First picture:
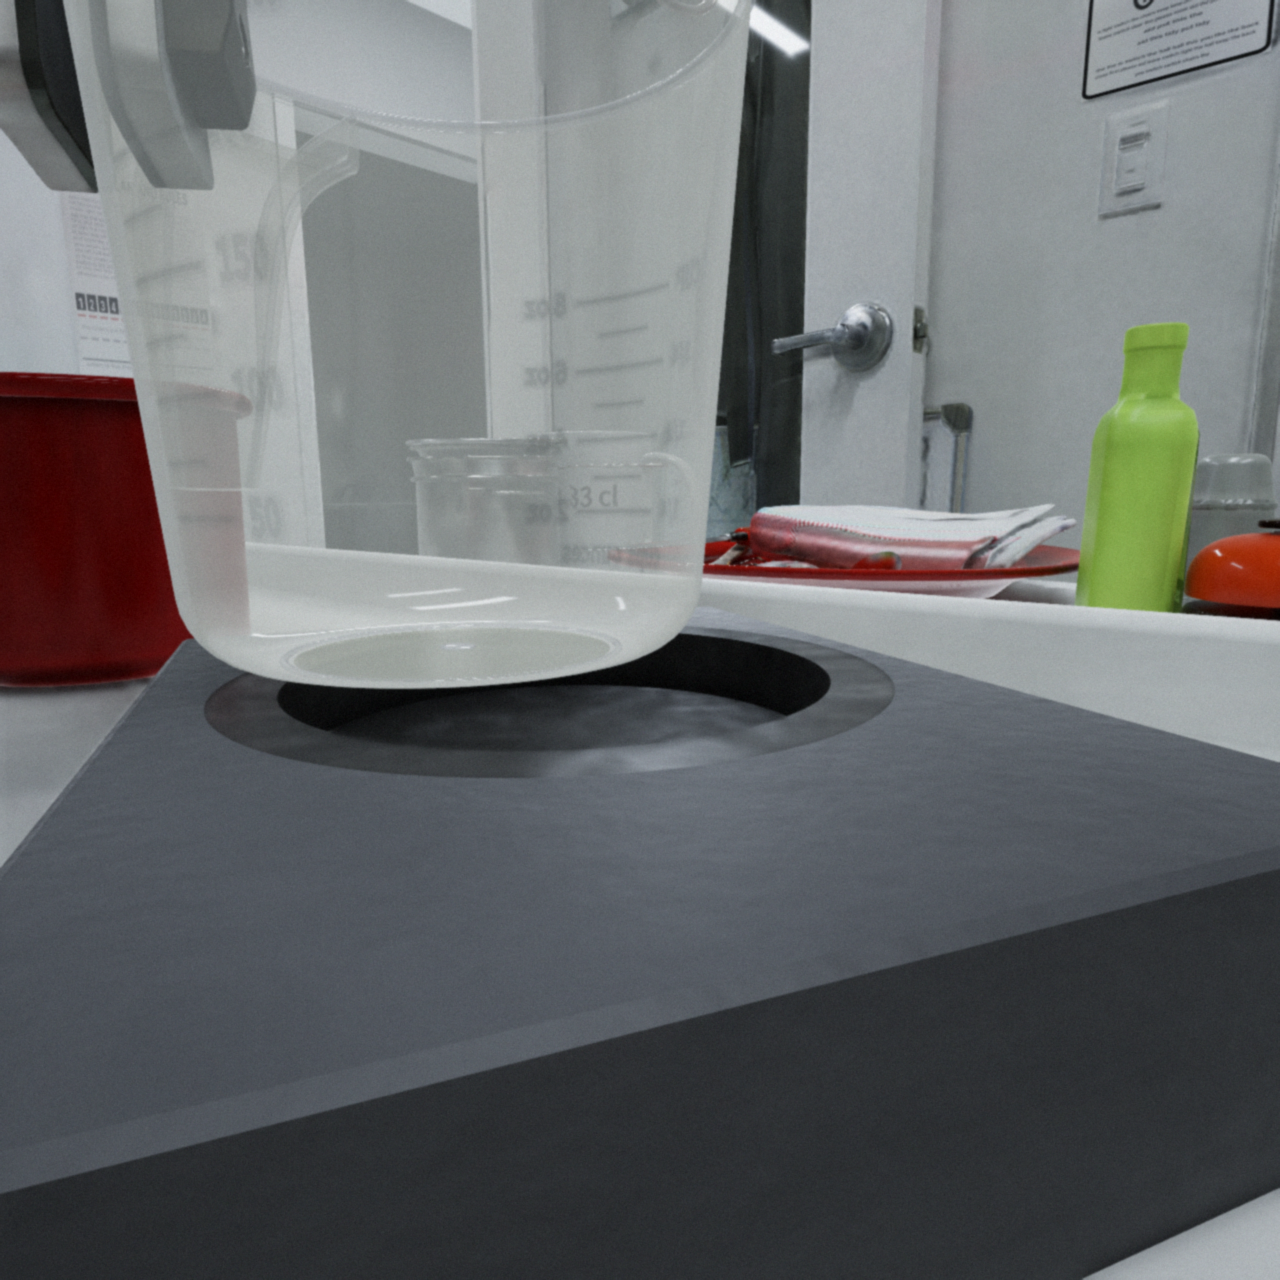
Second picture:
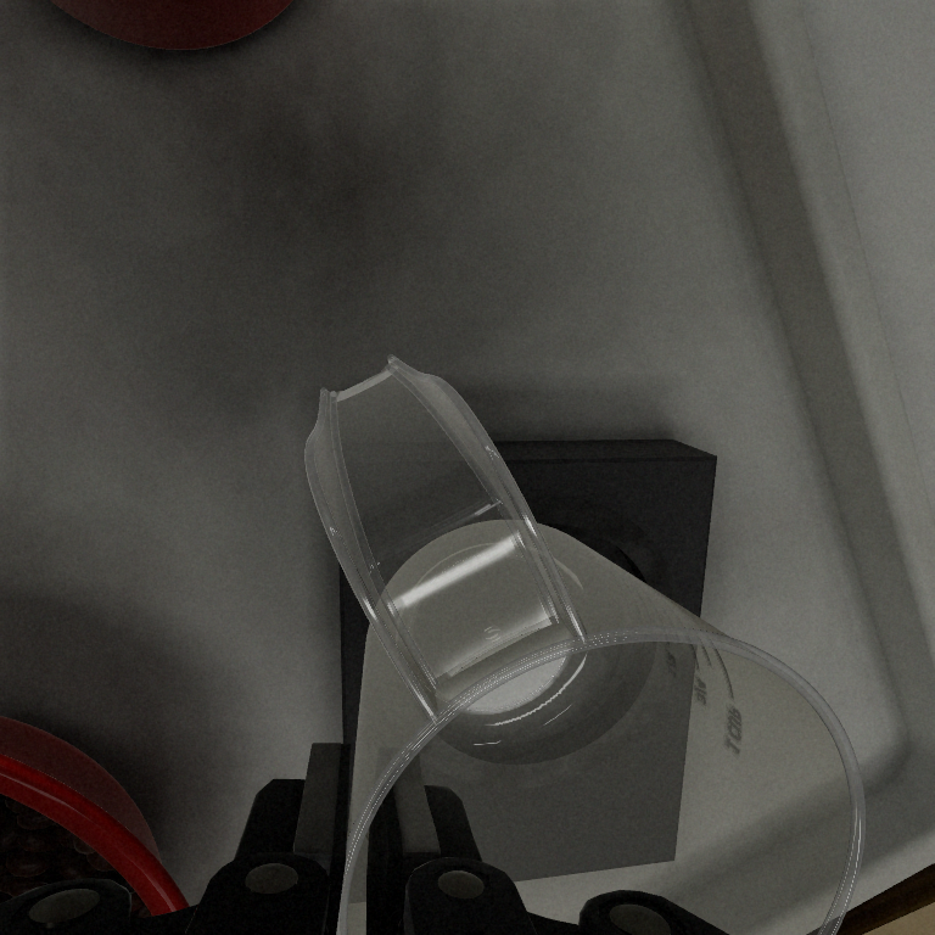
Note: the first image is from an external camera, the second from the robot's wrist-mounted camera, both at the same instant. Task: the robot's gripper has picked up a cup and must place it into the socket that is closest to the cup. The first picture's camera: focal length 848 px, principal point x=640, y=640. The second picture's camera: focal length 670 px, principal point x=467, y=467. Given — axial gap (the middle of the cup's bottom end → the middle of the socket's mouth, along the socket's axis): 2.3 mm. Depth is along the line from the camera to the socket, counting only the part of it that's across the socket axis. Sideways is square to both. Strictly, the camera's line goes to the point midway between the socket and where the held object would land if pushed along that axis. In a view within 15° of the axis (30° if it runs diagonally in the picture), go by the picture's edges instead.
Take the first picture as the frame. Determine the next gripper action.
Move the cup 14.3 mm right and 4.1 mm towards the camera. Then slide it straight in.
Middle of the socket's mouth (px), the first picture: x=561, y=671
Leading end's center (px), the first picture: x=457, y=653
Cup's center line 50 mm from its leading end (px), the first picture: x=442, y=278
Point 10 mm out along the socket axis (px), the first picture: x=560, y=600
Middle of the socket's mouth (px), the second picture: x=535, y=649
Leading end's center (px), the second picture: x=491, y=632
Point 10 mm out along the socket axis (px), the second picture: x=545, y=667
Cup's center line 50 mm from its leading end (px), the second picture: x=547, y=744
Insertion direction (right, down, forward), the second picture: [-0.18, -0.22, 0.96]
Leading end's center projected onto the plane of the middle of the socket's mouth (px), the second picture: x=490, y=628
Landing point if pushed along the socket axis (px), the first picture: x=458, y=669
